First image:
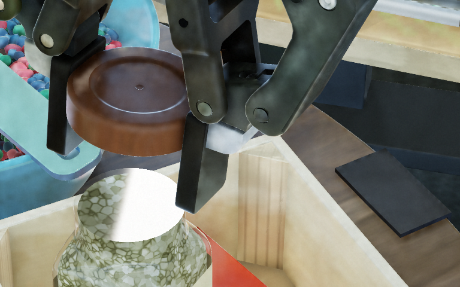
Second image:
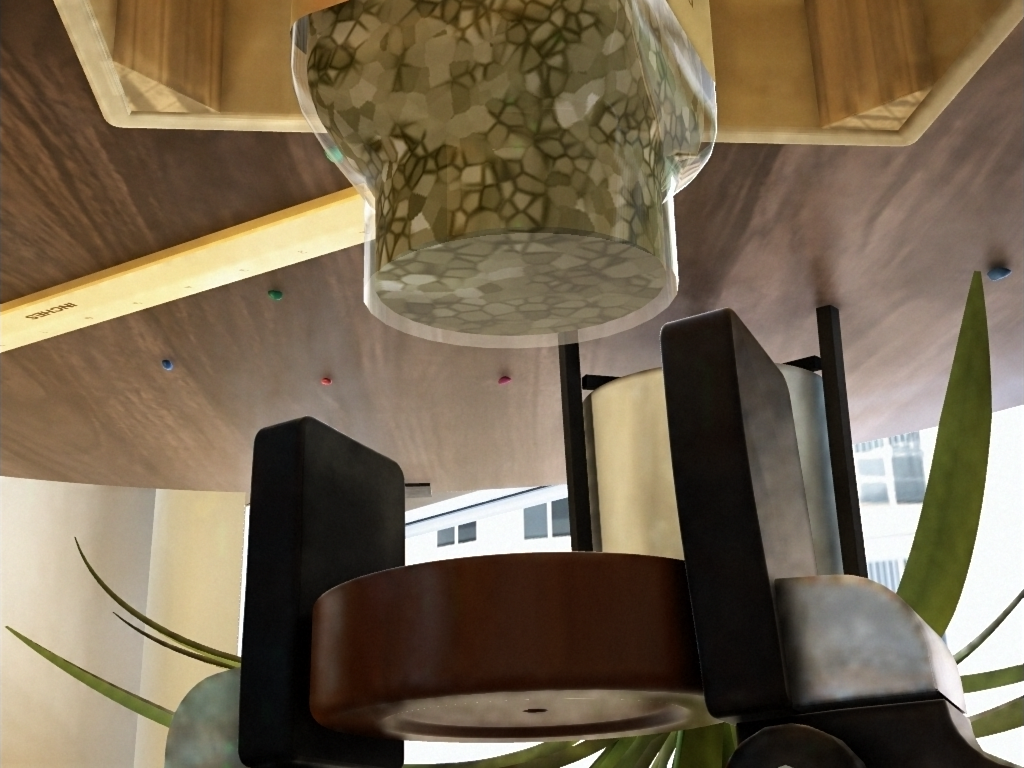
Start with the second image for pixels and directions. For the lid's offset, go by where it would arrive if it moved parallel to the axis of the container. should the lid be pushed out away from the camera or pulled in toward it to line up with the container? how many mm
pushed out away from the camera, 4.0 mm

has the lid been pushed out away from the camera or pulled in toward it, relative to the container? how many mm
pulled in toward the camera, 4.0 mm

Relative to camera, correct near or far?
Far

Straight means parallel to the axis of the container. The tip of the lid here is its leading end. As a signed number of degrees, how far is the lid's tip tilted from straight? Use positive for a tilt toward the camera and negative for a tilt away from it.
-6°
